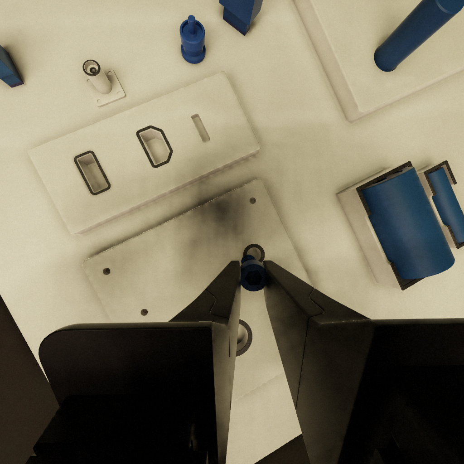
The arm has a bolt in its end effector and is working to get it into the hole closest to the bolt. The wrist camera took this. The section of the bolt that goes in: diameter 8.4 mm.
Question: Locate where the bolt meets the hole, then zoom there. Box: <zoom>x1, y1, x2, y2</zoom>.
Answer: <zoom>200, 200, 300, 300</zoom>
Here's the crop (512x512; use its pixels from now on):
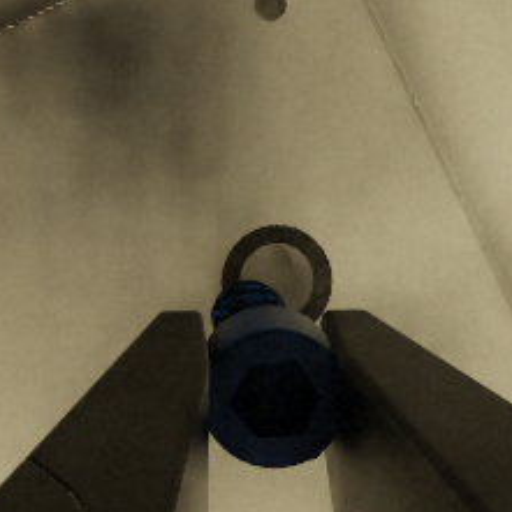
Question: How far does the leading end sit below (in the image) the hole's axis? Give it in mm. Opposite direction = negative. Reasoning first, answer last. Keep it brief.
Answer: Leading end at (247, 315), hole at (277, 281)
Gap along the axis ≈ 3.7 mm
Pushed straight in, it lands at (241, 311)
Its miss has a component of 28.9 px toward the bottom of the picture
Scale that way ≈ 8.73 px/mm
Offset = 28.9 / 8.73 = 3.3 mm
=> 3.3
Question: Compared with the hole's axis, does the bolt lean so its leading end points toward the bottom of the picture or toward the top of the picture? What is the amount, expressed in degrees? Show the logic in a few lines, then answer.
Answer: Leading end at (247, 315)
20 mm back along its center line: (264, 367)
If it were straight, that would be at (289, 341)
The difference has a component of 26.7 px toward the bottom of the picture
At about 10.65 px/mm, that's 26.7 / 10.65 = 2.5 mm
Its back end leans asin(2.5 / 20) = 7° that way, so its leading end points toward the top of the picture
=> 7° up
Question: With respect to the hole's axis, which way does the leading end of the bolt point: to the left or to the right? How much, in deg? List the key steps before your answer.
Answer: Leading end at (247, 315)
20 mm back along its center line: (264, 367)
If it were straight, that would be at (289, 341)
The difference has a component of 24.7 px to the left
At about 10.43 px/mm, that's 24.7 / 10.43 = 2.4 mm
Its back end leans asin(2.4 / 20) = 7° that way, so its leading end points to the right
=> 7° right
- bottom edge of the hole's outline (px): (277, 320)
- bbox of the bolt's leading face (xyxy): [210, 278, 285, 351]
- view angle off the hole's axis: 14°
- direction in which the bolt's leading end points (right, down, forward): [0.00, -0.12, 0.99]
